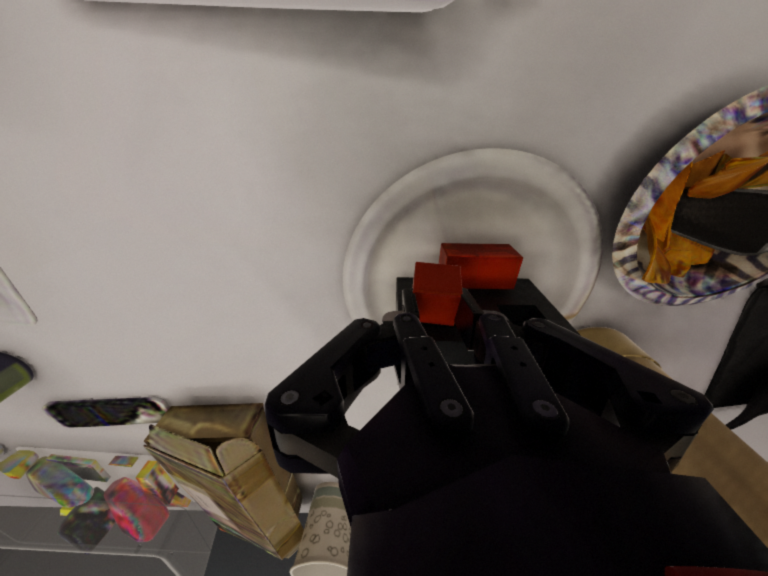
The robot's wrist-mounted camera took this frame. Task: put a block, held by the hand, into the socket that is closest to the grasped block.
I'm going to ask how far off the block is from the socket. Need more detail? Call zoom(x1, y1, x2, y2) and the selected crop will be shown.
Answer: zoom(380, 230, 510, 360)
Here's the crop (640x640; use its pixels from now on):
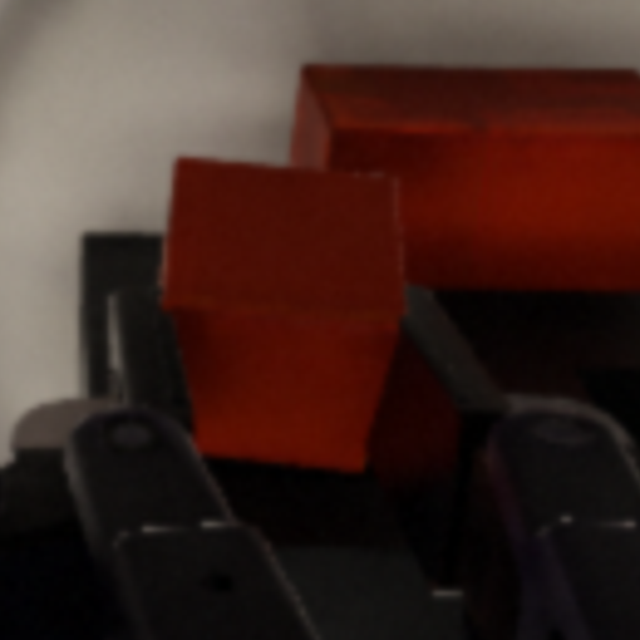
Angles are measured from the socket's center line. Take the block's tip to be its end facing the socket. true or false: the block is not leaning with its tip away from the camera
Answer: false
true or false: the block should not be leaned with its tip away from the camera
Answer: true
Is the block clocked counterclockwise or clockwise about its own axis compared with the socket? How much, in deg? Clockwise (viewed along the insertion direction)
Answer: clockwise, 7°
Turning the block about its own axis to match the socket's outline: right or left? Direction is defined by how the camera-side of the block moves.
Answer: right
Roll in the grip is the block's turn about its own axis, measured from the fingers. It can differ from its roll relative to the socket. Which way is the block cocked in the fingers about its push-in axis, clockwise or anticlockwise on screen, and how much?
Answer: clockwise, 7°
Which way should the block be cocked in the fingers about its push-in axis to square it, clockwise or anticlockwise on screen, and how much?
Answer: anticlockwise, 7°
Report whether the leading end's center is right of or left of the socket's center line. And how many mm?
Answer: left, 7.2 mm
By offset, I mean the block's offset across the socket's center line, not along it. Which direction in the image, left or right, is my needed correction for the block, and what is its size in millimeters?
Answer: Right, 7.2 mm
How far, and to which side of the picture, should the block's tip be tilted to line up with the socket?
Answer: 4° to the right
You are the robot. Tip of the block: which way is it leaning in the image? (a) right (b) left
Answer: b
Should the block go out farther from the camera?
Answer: Yes
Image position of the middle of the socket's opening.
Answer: (301, 418)
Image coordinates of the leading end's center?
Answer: (254, 382)
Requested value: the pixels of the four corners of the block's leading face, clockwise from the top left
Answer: (158, 299), (355, 320), (363, 475), (144, 450)
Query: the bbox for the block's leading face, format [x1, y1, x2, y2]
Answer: [144, 299, 363, 475]
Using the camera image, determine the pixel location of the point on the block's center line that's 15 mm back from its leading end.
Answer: (269, 309)
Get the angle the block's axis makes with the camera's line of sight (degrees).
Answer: 41°
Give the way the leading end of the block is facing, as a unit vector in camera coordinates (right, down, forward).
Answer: [0.00, 0.69, 0.72]
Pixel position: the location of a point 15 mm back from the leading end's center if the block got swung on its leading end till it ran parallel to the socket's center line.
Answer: (265, 290)
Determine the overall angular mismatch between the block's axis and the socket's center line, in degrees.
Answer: 15°
